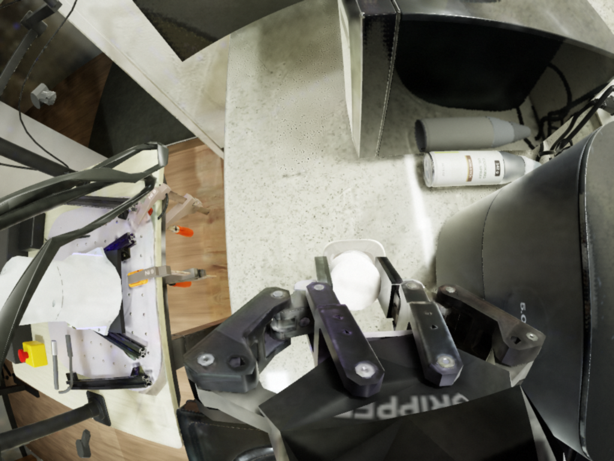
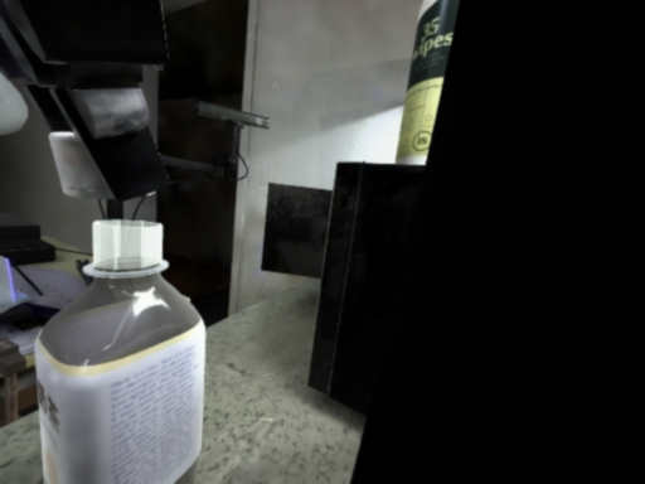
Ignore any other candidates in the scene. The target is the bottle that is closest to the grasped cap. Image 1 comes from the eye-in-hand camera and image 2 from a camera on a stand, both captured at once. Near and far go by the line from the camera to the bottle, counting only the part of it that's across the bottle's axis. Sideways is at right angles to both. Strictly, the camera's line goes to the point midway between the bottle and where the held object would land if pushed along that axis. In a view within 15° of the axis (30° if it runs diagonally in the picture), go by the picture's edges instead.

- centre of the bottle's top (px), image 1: [354, 270]
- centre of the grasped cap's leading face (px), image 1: [349, 277]
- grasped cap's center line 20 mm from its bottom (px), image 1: [354, 283]
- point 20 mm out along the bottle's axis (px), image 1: [355, 269]
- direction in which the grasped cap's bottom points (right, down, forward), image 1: [0.01, -0.01, 1.00]
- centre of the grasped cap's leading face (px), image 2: [114, 191]
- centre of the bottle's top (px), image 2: [130, 223]
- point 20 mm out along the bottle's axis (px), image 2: [130, 179]
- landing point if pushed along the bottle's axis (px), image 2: [114, 222]
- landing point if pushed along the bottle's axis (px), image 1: [349, 277]
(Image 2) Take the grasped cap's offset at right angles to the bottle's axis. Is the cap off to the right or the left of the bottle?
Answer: It's off to the left.
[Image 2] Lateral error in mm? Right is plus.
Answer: -6 mm
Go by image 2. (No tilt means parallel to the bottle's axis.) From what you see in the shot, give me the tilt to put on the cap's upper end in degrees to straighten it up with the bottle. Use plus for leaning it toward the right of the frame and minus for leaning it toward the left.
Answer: 7°
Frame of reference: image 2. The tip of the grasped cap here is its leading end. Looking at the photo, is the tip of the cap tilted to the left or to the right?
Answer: To the right.
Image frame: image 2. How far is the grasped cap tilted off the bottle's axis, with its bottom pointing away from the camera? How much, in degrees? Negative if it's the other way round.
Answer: 11
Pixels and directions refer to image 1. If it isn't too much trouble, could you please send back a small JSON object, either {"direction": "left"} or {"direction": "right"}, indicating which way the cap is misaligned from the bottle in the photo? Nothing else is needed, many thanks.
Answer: {"direction": "left"}
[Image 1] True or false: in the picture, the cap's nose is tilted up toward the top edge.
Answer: True
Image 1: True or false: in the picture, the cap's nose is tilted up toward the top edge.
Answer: True
